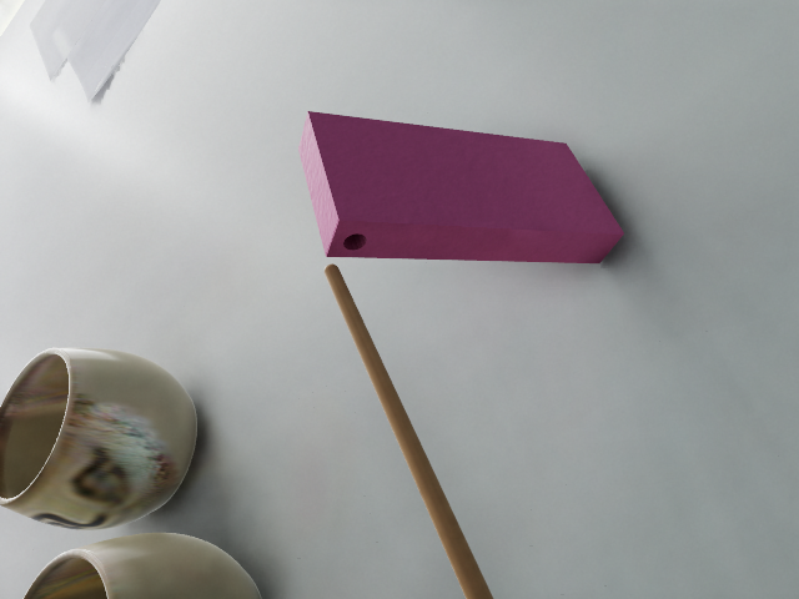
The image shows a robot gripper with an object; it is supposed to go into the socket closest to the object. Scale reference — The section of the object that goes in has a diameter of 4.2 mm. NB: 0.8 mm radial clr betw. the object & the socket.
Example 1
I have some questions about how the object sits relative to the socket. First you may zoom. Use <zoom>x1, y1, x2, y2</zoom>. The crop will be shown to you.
<zoom>250, 190, 410, 350</zoom>
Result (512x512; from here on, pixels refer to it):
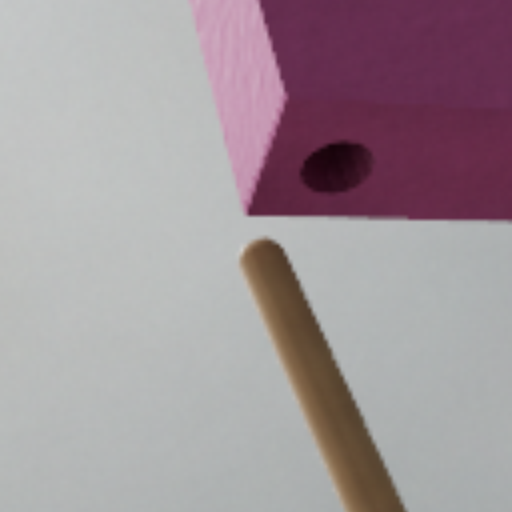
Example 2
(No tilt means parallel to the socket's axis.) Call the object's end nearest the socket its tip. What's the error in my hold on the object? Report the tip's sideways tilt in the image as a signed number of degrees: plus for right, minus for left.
-9°
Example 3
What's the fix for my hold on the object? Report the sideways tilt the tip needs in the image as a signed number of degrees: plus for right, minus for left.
9°
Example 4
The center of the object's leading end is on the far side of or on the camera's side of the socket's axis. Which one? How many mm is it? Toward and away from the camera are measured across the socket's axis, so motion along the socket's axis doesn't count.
far side, 1 mm
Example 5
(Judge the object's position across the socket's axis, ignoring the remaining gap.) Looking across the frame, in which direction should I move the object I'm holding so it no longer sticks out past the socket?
To the right.
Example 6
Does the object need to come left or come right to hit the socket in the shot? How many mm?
Right, 8 mm
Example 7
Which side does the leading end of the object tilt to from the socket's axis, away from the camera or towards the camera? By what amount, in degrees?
towards, 15°
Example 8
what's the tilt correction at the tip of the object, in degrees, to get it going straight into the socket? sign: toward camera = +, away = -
-15°
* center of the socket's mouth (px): (337, 168)
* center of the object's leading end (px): (253, 242)
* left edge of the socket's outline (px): (300, 178)
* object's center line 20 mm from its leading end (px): (355, 467)
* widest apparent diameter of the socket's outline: 75 px
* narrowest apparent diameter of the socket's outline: 49 px
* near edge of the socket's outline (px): (331, 143)
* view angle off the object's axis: 65°
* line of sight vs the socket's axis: 49°
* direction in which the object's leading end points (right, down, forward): [-0.41, -0.85, 0.32]
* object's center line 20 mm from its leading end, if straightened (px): (307, 452)
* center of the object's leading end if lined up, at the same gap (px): (350, 211)
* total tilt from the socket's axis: 17°
